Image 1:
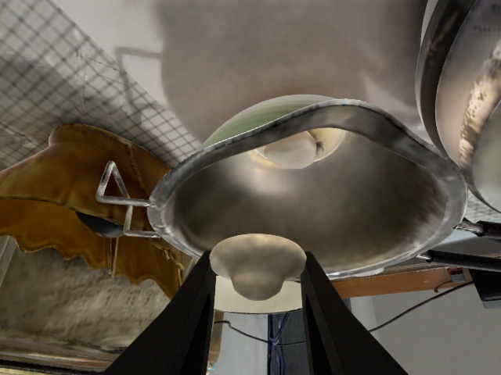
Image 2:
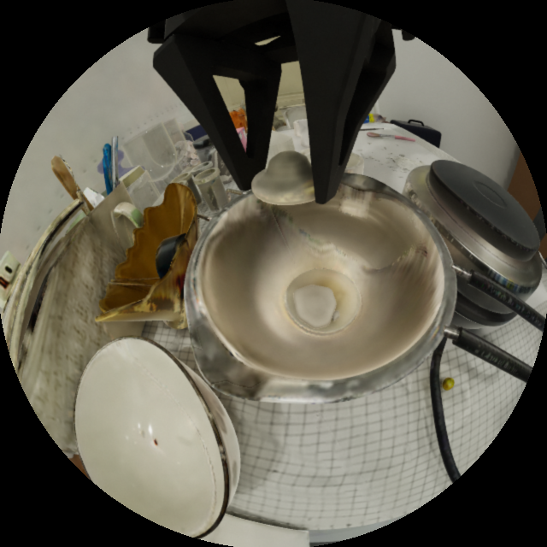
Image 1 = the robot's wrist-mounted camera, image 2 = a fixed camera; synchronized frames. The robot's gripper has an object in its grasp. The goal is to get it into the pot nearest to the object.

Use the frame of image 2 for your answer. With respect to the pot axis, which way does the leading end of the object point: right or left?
left
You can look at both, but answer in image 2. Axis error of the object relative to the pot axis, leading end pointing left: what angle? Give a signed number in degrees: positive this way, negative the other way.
2
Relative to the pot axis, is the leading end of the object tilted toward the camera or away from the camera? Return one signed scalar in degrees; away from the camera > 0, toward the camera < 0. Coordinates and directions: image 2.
-1
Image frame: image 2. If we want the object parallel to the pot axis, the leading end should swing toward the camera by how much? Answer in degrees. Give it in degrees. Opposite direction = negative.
-1
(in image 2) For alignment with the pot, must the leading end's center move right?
yes
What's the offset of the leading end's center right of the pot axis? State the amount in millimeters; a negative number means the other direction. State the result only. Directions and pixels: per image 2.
-9.9
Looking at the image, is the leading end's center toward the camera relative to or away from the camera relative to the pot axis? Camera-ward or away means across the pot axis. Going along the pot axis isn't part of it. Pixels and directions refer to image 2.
away
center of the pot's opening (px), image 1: (300, 231)
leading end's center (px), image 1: (257, 252)
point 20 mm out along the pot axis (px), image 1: (302, 276)
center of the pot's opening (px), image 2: (320, 237)
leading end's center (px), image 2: (291, 186)
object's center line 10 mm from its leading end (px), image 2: (289, 167)
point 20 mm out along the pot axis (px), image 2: (318, 198)
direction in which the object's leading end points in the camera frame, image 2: [0.17, 0.60, 0.79]
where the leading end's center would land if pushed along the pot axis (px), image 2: (296, 213)
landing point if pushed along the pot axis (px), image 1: (259, 216)
